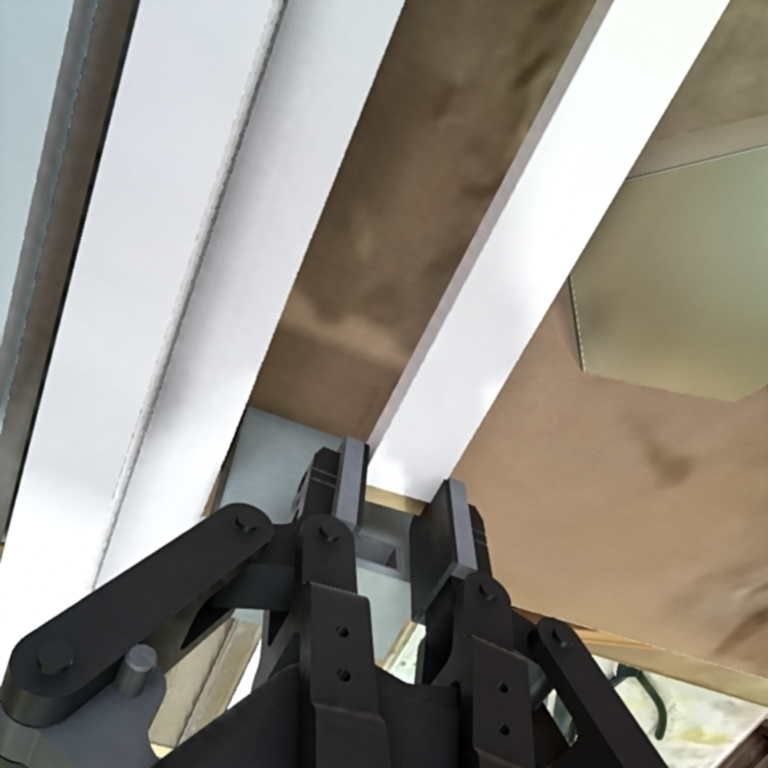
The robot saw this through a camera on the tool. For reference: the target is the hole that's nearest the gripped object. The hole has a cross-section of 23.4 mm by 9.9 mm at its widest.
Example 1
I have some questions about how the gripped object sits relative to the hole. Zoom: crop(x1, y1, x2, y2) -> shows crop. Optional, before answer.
crop(180, 240, 630, 690)
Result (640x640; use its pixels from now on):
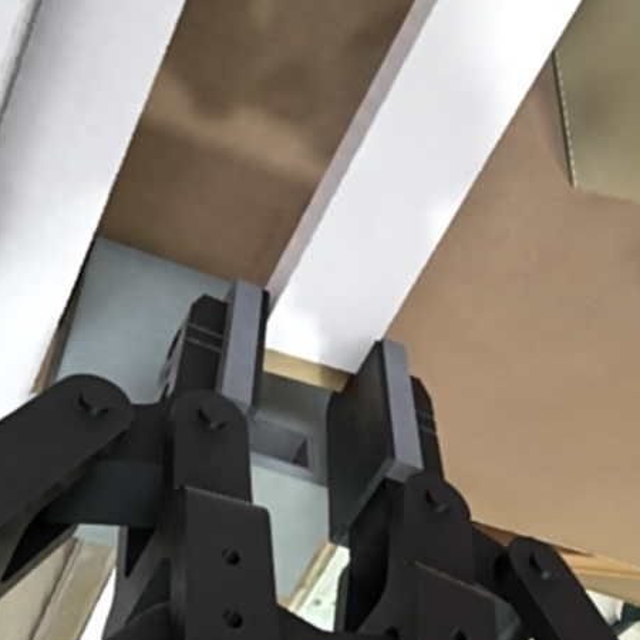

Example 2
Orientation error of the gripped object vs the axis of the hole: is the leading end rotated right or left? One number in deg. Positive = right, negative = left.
-1

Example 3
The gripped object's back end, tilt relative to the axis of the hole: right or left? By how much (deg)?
1 deg right

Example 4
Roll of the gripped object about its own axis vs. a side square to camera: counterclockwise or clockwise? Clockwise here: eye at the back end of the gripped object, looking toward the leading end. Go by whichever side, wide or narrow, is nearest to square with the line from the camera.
counterclockwise

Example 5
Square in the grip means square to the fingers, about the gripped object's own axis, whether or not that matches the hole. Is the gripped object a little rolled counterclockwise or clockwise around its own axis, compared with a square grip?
counterclockwise

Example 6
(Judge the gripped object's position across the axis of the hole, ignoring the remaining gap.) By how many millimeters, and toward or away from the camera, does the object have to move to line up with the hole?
1.6 mm toward the camera.

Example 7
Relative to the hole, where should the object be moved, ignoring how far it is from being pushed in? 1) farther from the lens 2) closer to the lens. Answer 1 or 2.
2

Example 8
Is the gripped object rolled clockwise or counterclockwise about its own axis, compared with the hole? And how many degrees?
6 deg counterclockwise

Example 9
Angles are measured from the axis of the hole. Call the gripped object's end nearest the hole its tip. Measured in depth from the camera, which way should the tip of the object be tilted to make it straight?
Away from the camera

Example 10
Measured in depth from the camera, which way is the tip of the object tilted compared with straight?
Toward the camera

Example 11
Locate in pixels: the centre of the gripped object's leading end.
(290, 371)

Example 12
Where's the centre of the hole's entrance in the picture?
(255, 435)

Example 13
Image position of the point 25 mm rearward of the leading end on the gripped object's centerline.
(346, 271)

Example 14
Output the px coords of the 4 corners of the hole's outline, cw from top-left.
(202, 403), (306, 436), (308, 469), (200, 435)

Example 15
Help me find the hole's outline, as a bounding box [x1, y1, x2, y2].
[200, 403, 308, 469]

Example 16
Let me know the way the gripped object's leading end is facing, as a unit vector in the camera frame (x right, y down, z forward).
[-0.42, 0.82, 0.39]

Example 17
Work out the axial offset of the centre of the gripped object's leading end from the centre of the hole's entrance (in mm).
16.5

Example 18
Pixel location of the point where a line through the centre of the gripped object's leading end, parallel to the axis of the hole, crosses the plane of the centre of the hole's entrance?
(258, 432)

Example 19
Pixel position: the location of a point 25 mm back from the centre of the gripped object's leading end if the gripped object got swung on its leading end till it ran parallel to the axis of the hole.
(343, 272)

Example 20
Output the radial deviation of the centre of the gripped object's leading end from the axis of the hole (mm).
1.6
